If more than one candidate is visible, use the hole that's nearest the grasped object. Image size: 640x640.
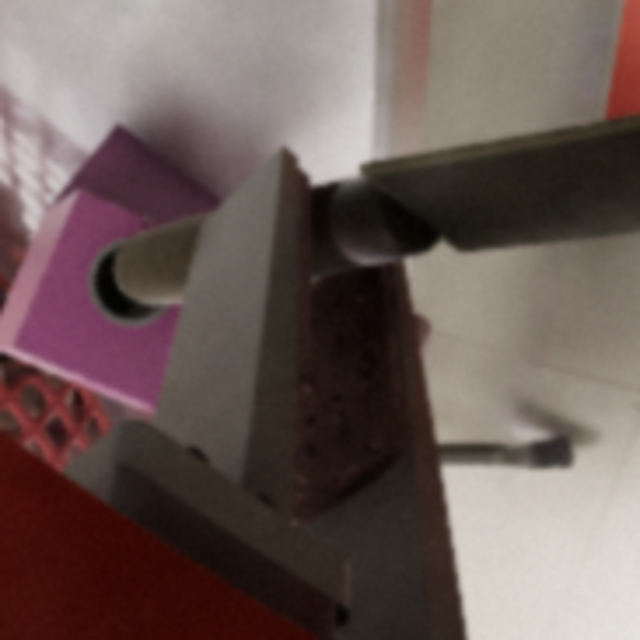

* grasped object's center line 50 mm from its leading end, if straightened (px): (211, 254)
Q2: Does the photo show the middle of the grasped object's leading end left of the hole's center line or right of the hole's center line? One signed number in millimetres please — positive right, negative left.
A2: 0.3
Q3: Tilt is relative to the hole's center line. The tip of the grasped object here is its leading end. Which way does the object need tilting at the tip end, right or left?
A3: Right
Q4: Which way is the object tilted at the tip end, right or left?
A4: Left
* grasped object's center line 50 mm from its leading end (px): (256, 245)
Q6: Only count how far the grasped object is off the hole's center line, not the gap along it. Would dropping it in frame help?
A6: Yes
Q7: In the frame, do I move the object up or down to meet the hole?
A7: down
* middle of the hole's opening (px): (132, 282)
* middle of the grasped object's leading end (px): (144, 269)
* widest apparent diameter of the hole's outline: 75 px
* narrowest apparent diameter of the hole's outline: 73 px
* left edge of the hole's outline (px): (94, 281)
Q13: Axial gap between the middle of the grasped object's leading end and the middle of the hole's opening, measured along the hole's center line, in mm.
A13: Unclear when looking along the axis: roughly 0 to 21 mm. A look from the side would settle it.
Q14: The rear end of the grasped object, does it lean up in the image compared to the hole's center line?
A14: yes
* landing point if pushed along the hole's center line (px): (133, 271)
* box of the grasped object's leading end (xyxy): [112, 236, 174, 303]
